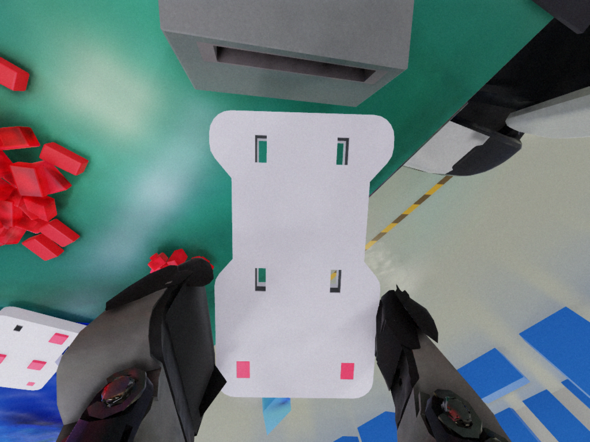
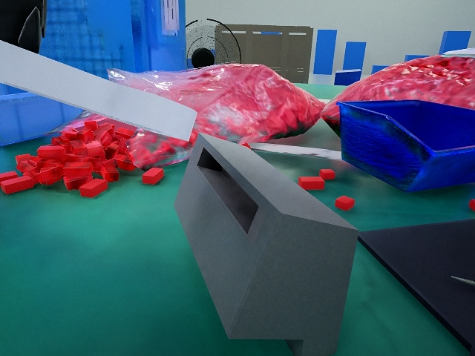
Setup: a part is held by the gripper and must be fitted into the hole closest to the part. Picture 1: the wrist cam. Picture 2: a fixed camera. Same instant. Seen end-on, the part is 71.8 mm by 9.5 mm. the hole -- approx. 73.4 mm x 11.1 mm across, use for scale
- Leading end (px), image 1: (302, 117)
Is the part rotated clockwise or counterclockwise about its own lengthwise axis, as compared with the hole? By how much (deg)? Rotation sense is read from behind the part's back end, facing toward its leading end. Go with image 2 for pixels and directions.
Counterclockwise, 11.6°
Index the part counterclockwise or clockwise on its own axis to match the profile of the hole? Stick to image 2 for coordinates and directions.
Clockwise
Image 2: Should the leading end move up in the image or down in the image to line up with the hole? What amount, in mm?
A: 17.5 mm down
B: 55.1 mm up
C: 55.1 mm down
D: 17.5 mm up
A
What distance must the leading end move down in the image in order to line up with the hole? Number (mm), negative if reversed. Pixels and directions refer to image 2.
17.5
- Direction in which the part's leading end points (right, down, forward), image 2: [0.86, 0.25, 0.44]
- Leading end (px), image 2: (172, 125)
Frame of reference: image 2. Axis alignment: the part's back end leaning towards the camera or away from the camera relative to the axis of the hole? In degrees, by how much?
Away, 0.4°
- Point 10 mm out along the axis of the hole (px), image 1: (298, 89)
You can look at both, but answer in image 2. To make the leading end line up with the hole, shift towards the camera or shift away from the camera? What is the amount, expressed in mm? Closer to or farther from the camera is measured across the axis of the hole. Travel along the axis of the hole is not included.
Away, 2.0 mm
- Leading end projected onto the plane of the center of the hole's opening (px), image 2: (233, 143)
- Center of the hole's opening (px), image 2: (220, 181)
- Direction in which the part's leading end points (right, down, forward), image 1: [0.03, -0.99, -0.13]
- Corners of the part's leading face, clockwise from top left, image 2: (160, 114), (200, 113), (191, 142), (155, 132)
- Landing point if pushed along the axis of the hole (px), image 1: (304, 39)
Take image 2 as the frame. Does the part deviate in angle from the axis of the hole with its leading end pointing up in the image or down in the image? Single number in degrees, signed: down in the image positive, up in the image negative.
1.7
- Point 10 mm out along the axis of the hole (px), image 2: (200, 176)
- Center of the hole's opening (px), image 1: (298, 66)
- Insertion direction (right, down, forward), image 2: [0.87, 0.22, 0.44]
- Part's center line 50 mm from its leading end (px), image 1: (298, 238)
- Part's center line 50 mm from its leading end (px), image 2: (30, 76)
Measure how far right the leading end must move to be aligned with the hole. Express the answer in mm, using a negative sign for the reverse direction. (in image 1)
-2.1
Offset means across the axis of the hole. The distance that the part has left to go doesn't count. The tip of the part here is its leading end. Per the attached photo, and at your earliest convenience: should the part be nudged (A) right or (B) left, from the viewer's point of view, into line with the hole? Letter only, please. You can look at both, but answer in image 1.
B
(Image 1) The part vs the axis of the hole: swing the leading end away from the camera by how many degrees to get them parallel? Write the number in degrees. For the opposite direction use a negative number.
-1.8
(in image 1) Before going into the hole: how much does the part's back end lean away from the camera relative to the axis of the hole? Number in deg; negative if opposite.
-1.8
